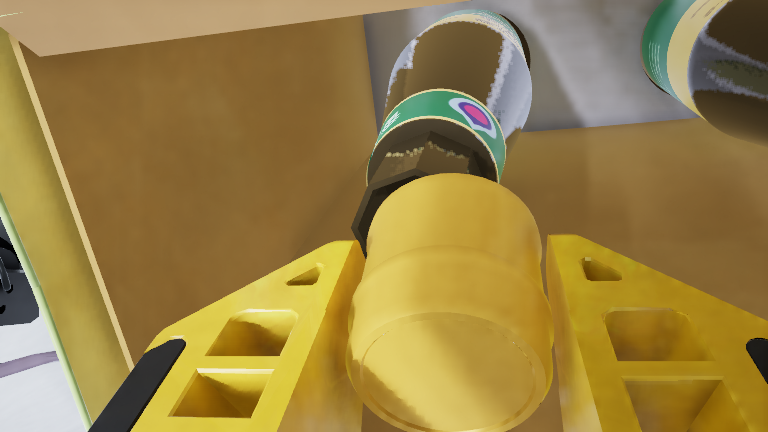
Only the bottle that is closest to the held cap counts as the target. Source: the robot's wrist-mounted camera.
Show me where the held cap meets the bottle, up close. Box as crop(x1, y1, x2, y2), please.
crop(280, 22, 690, 432)
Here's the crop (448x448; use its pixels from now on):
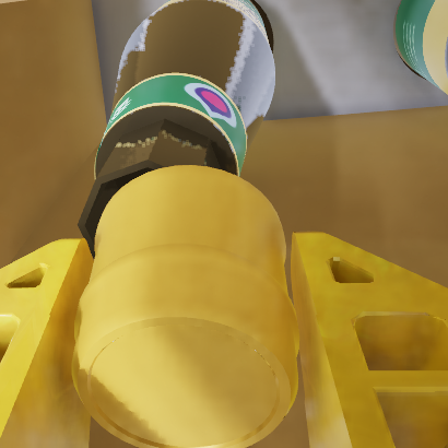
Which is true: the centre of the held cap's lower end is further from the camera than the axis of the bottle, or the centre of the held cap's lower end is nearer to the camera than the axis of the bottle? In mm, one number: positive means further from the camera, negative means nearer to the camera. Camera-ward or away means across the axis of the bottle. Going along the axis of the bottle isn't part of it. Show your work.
Leading end at (188, 244), bottle at (147, 229)
Gap along the axis ≈ 7.7 mm
Pushed straight on, it lands at (191, 227)
Its miss has a component of 13.1 px nearer to the camera
Scale that way ≈ 4.67 px/mm
Offset = 13.1 / 4.67 = 2.8 mm
Final answer: -2.8
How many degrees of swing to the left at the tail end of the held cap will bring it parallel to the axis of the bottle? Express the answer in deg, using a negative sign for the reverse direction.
5
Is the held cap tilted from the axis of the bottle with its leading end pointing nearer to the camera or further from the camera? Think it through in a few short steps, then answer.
If it were straight, the held cap would be seen about 25° from end-on
It's seen about 38° from end-on
Its tail end leans 38 - 25 = 13° further from the camera, so its leading end points nearer to the camera
Final answer: nearer
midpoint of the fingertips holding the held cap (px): (185, 252)
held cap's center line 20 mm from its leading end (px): (185, 322)
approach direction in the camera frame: [0.18, -0.38, 0.91]
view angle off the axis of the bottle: 25 degrees
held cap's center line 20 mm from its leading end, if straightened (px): (179, 298)
